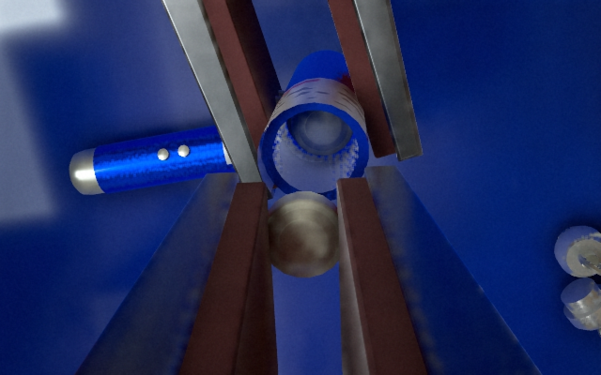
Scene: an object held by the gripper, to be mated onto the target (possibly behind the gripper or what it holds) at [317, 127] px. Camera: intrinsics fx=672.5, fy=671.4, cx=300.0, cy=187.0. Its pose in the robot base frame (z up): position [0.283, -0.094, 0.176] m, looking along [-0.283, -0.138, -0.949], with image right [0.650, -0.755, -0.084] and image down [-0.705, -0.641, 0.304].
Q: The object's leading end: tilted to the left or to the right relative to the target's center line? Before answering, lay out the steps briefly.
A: Leading end at (303, 229)
10 mm back along its center line: (303, 268)
If it were straight, that would be at (295, 267)
The difference has a component of 7.4 px to the right
At about 10.55 px/mm, that's 7.4 / 10.55 = 0.7 mm
Its back end leans asin(0.7 / 10) = 4° that way, so its leading end points to the left
So: left
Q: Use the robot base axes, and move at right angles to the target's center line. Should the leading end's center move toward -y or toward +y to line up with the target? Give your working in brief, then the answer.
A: Move to the right ≈ 0.0 mm, along [0.65, -0.76, 0.00]
Move toward the bottom of the picture ≈ -6.0 mm, along [-0.76, -0.65, 0.00]
y: 0.0 × -0.76 + -6.0 × -0.65 = 3.9 mm
So: +y
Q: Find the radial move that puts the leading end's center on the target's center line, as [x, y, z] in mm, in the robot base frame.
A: [4.5, 3.9, 0.0]
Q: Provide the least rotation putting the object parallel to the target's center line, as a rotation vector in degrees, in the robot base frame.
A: [-3, -2, 0]
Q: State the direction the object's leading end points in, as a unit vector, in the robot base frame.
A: [-0.04, 0.06, -1.00]
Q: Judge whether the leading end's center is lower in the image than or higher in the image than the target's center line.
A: lower
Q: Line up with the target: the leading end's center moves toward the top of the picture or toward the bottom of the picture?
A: up
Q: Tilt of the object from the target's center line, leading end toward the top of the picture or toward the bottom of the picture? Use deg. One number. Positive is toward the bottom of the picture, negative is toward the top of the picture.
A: 0
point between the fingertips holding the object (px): (306, 278)
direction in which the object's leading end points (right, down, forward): [0.01, -0.31, 0.95]
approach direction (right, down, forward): [0.08, -0.30, 0.95]
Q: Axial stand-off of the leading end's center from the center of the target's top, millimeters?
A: Unclear when looking along the axis: probably 15 to 26 mm. A look from the side would help.
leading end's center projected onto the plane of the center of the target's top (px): (317, 168)
